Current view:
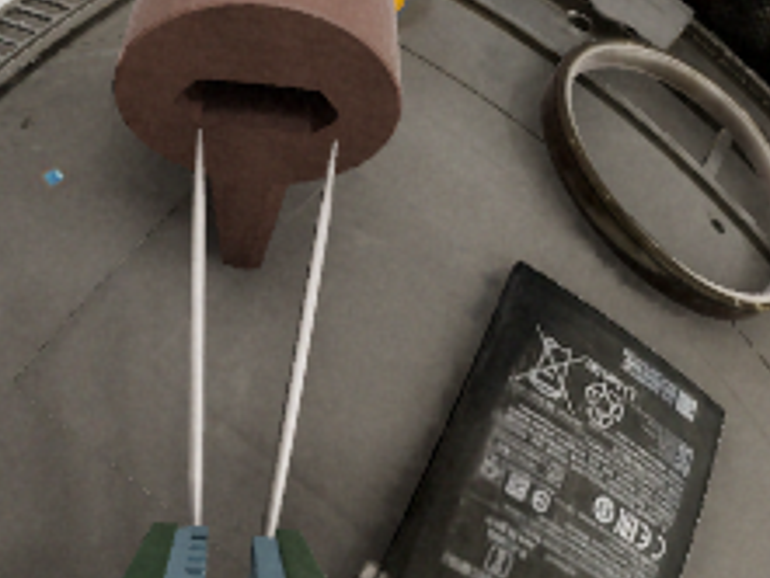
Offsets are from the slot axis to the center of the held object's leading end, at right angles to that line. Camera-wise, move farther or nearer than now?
Nearer
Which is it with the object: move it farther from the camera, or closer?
Move it closer to the camera, 2.6 mm.
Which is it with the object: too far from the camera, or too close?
Too far from the camera, 2.6 mm.
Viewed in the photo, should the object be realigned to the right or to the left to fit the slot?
Left
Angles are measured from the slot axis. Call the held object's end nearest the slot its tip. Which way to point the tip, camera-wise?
Away from the camera.
